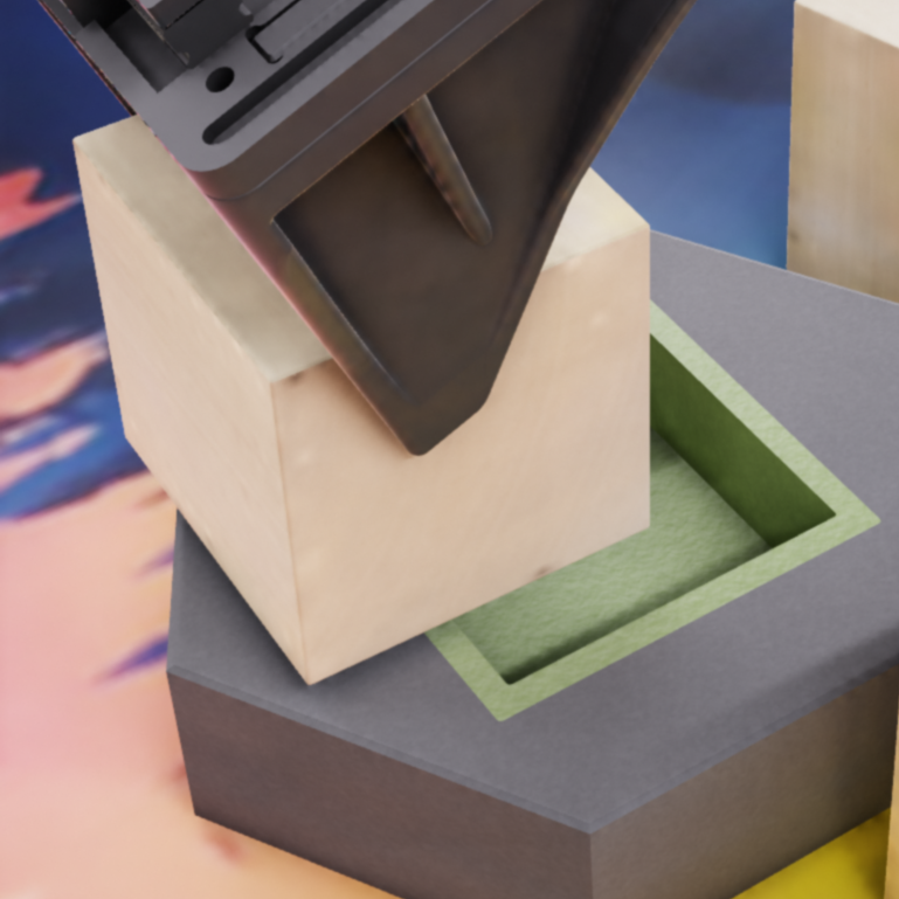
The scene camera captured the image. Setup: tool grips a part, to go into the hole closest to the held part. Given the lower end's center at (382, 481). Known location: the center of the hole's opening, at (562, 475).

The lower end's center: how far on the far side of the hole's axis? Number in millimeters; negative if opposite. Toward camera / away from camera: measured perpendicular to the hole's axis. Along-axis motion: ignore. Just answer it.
-0.6

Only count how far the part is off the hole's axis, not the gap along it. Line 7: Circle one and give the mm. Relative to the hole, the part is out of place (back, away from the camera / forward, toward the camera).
Forward, toward the camera, 0.6 mm

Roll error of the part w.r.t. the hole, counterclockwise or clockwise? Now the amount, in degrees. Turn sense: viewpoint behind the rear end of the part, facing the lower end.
clockwise, 1 deg

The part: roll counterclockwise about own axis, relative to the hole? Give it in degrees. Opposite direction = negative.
-1

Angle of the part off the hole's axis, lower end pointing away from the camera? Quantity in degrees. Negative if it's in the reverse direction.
-1

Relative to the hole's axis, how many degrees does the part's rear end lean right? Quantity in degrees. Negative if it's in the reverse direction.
1

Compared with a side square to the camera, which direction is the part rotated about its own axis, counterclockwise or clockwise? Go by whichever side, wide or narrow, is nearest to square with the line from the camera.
counterclockwise
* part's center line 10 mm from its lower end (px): (378, 433)
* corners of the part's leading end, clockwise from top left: (124, 437), (446, 303), (651, 528), (308, 687)
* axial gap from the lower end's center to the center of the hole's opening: 2.3 mm
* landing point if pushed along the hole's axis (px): (383, 492)
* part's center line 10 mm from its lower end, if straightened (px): (377, 434)
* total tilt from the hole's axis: 1 deg
